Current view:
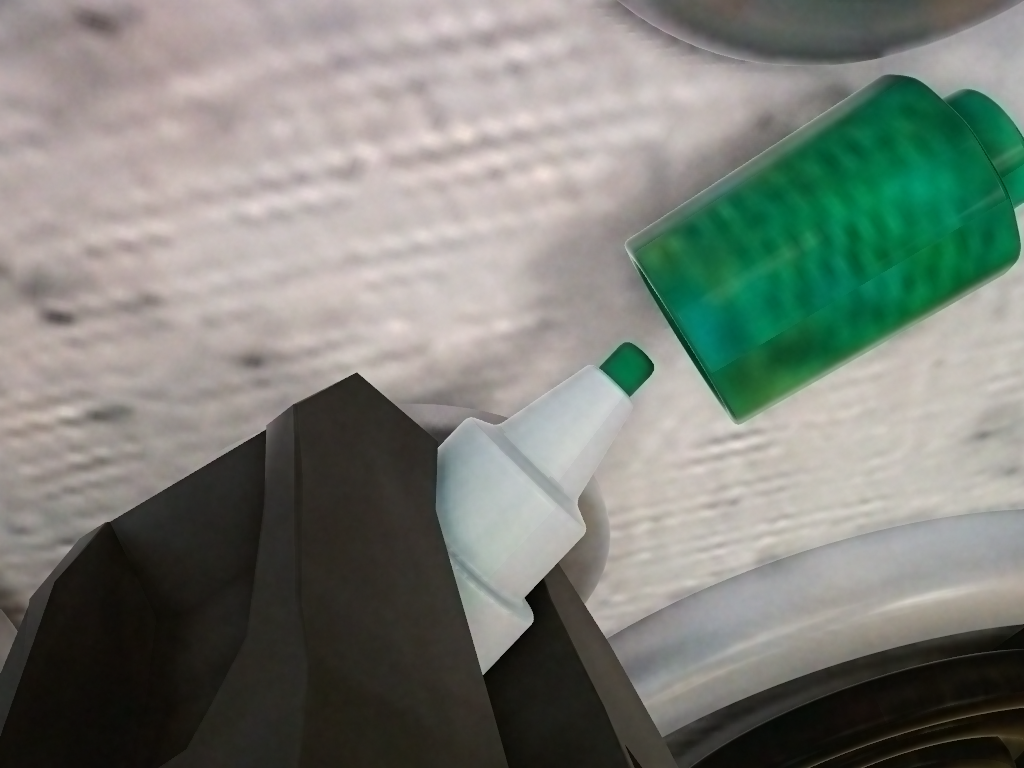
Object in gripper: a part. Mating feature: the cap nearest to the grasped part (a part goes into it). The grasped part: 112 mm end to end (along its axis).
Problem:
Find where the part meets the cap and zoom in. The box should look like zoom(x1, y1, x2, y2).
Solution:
zoom(370, 120, 810, 560)
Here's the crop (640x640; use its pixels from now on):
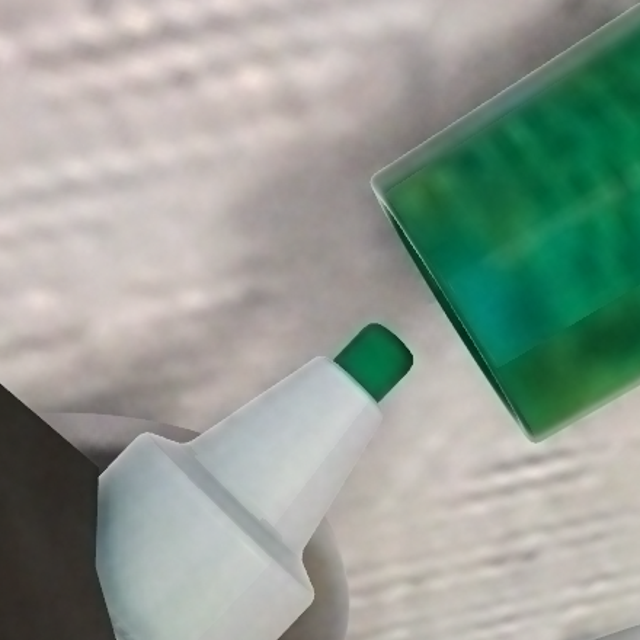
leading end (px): [396, 339]
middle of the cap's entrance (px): [449, 312]
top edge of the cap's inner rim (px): [382, 204]
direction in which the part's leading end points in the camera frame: [0.69, -0.72, 0.02]
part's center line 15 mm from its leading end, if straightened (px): [176, 473]
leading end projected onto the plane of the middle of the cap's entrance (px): [445, 309]

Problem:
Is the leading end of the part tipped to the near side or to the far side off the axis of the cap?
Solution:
far side

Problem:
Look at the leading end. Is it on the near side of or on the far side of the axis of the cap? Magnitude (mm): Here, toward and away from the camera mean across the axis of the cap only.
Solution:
Unclear from this view: somewhere between 6 mm to the near side and 5 mm to the far side. A closer look or another angle would help.

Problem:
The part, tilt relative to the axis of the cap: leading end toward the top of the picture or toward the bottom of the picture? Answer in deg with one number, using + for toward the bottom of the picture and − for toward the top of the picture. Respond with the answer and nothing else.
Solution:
-15

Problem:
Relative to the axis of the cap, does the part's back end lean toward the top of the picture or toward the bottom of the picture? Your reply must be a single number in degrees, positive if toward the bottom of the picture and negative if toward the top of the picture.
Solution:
15

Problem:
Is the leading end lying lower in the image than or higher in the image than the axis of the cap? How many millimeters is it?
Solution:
0 mm
